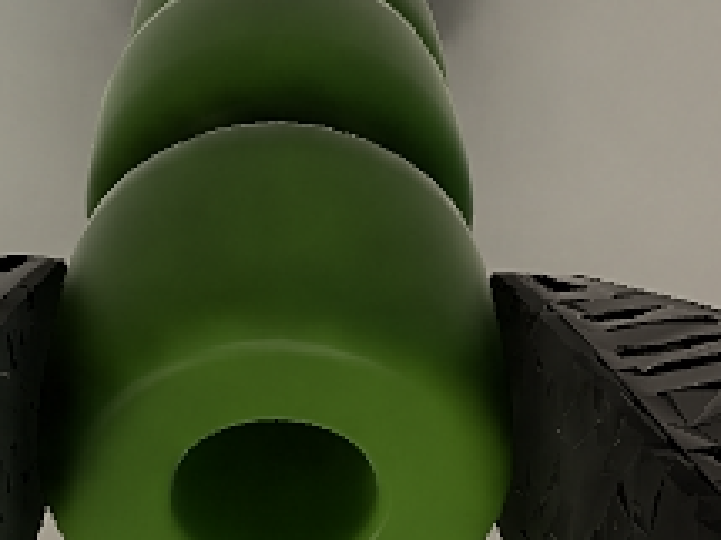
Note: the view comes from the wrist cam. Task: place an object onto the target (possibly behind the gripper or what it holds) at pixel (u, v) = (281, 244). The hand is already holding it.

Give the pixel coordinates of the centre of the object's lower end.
(276, 273)

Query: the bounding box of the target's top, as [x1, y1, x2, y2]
[96, 78, 468, 395]

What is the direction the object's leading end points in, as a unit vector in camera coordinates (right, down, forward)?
[0.00, -0.48, 0.88]

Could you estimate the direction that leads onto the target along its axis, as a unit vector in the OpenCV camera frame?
[-0.03, -0.38, 0.92]

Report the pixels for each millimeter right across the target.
14.5

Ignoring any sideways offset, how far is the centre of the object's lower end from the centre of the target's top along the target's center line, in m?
0.0026 m

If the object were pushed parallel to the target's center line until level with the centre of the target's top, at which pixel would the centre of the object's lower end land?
(275, 251)

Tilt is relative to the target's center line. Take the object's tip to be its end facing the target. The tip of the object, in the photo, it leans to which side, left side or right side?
right

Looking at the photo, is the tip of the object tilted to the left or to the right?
To the right.

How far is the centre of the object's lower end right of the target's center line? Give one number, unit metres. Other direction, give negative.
-0.0004

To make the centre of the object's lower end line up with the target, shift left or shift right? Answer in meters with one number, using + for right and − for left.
+0.0004

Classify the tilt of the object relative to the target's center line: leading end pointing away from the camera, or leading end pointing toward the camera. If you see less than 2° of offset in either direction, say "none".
toward

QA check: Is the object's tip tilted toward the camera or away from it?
The tip is tilted 6.2° toward the camera.

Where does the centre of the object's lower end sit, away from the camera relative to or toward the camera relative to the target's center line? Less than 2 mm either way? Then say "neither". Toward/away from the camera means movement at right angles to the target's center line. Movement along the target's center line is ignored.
neither

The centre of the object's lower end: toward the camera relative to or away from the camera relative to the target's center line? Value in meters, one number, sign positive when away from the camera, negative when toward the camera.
+0.0006
